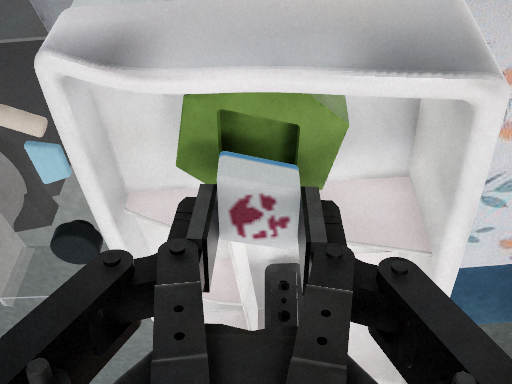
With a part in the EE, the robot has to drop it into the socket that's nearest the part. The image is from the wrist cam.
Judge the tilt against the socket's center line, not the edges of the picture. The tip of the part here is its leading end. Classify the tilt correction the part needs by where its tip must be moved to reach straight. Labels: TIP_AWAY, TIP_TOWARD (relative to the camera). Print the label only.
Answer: TIP_TOWARD

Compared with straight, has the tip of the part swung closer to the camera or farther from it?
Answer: farther

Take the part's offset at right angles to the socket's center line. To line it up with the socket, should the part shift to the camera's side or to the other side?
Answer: the camera's side

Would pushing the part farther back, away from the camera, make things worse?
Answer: Yes

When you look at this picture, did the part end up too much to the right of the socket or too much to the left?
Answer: right
